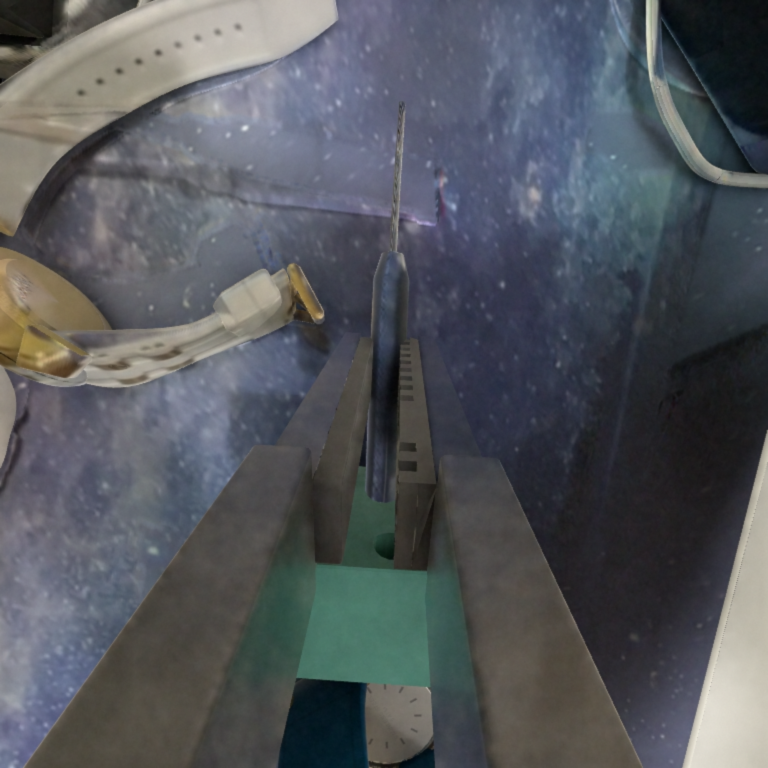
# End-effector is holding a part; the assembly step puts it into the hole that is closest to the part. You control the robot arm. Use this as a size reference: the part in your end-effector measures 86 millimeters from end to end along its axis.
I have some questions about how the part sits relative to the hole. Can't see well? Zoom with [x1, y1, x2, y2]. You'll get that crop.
[240, 280, 560, 600]
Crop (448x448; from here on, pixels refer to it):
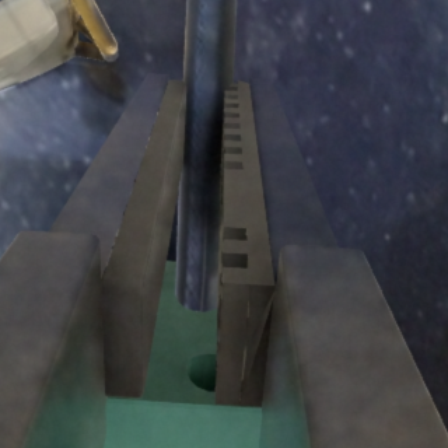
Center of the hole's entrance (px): (213, 371)
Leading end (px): (200, 300)
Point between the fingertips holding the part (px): (207, 114)
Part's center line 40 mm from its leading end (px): (210, 56)
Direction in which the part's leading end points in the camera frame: [-0.04, 0.99, 0.11]
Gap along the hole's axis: 12 mm
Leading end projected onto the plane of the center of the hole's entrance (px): (196, 370)
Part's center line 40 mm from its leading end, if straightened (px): (214, 56)
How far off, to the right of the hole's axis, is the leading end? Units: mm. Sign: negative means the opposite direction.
-3
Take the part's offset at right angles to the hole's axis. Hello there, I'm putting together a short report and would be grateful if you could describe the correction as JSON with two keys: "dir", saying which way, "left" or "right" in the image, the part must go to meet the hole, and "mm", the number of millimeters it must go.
{"dir": "right", "mm": 3}
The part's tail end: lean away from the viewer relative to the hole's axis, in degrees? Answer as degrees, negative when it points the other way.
-1
